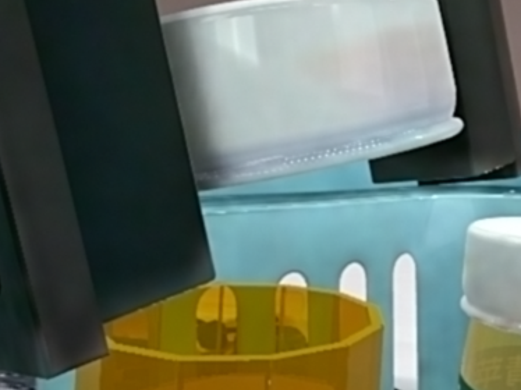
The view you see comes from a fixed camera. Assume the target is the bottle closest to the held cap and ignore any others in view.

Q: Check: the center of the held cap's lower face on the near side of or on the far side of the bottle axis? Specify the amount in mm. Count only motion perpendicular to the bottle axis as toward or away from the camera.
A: Far side, 2.0 mm

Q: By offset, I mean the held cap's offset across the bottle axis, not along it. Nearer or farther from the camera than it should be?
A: farther

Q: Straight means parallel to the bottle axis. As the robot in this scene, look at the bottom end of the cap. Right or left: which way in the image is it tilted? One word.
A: right

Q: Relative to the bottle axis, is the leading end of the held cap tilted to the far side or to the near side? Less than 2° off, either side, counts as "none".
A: none
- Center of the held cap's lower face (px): (304, 158)
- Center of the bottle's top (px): (242, 314)
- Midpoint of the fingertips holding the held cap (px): (321, 253)
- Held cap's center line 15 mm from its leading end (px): (278, 35)
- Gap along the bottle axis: 18.4 mm
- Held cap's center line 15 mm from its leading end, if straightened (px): (312, 34)
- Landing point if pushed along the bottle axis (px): (295, 309)
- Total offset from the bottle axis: 6.4 mm
